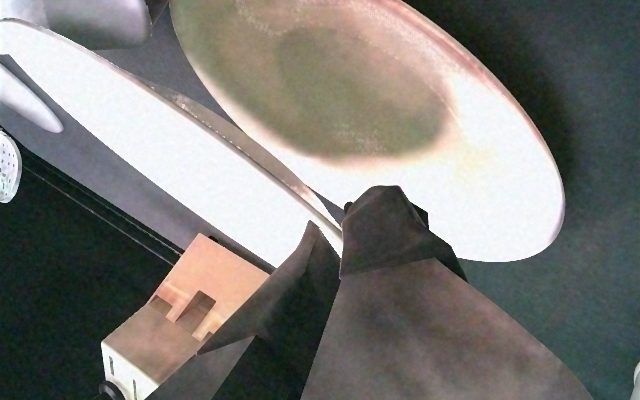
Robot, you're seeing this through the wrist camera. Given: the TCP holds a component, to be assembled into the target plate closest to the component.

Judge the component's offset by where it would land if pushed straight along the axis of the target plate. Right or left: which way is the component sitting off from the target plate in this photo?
left
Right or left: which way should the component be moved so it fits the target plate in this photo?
right
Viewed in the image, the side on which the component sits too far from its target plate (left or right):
Left
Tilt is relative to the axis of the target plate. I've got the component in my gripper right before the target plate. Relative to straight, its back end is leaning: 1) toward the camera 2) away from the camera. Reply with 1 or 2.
2
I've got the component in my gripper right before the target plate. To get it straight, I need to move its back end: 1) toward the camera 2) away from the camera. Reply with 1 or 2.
1
